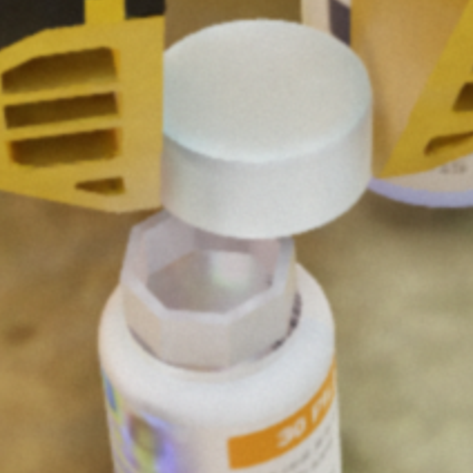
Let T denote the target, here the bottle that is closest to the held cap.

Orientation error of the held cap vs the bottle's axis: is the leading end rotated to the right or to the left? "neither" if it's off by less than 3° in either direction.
neither

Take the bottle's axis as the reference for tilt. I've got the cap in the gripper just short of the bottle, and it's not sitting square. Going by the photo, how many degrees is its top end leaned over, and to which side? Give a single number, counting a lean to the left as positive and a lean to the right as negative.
-2.2°

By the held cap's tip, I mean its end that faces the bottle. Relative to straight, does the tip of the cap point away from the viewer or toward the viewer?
toward

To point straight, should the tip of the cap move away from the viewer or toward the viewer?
away

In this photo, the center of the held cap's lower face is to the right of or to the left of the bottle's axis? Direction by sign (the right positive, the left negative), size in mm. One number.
6.1

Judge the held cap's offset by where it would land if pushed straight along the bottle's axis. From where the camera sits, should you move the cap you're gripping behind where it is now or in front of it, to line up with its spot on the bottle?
In front

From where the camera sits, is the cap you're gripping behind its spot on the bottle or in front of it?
Behind
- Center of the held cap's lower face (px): (259, 167)
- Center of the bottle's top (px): (208, 259)
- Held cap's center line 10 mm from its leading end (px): (257, 93)
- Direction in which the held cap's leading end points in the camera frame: [0.05, 0.73, 0.68]
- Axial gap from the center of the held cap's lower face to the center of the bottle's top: 5.1 mm
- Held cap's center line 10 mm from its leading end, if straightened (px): (254, 101)
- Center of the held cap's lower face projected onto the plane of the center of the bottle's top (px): (261, 200)
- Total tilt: 7.3°
